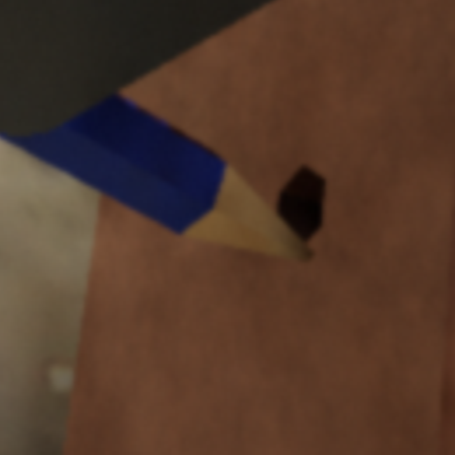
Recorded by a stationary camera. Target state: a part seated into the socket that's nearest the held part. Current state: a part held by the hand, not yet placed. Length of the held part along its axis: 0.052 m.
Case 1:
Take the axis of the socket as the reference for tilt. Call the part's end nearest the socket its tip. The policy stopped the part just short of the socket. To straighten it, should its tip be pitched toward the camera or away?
Its tip should be pitched toward the camera.
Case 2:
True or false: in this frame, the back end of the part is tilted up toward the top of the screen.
True
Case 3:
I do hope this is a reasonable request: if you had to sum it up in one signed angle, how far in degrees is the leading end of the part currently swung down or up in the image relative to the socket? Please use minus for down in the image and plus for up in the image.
-14°
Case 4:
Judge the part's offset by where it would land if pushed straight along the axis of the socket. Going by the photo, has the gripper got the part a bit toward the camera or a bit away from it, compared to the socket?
A bit toward the camera, 7.3 mm.
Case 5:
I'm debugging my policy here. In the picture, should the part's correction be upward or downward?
Upward
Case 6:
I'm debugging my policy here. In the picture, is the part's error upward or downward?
Downward
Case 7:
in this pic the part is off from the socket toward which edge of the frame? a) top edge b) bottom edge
b
